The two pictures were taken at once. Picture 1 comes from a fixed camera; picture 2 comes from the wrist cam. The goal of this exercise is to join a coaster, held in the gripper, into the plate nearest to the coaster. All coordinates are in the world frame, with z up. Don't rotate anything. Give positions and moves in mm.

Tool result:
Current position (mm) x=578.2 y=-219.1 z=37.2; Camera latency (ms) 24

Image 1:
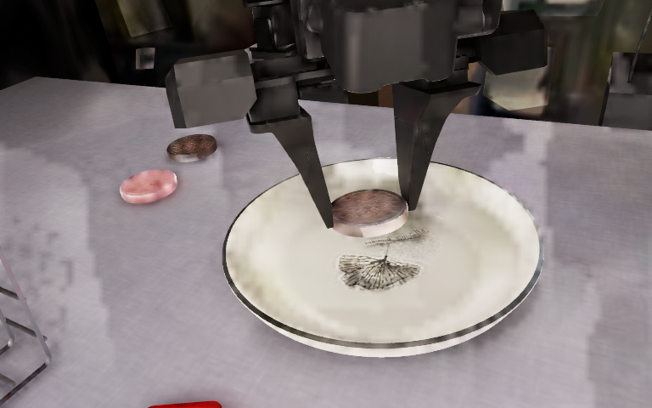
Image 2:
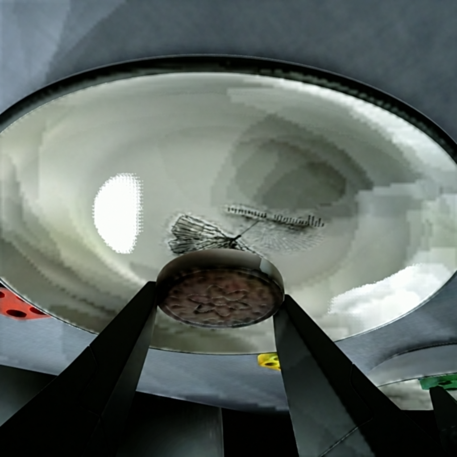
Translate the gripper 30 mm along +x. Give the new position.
x=608.2 y=-219.1 z=37.2
